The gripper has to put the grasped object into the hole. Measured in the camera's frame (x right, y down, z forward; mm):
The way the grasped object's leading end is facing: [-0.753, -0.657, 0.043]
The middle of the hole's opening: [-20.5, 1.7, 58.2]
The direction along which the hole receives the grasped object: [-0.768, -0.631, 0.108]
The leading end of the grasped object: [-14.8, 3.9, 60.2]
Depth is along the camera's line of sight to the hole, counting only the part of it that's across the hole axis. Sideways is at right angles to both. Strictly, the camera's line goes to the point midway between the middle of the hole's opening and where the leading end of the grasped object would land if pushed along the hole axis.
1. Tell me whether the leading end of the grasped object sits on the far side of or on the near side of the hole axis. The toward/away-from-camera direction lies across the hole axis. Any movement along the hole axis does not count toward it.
Far side
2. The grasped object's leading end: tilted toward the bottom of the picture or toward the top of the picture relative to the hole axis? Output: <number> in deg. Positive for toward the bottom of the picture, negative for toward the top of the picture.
-1
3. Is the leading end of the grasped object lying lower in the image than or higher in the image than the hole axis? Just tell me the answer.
Higher
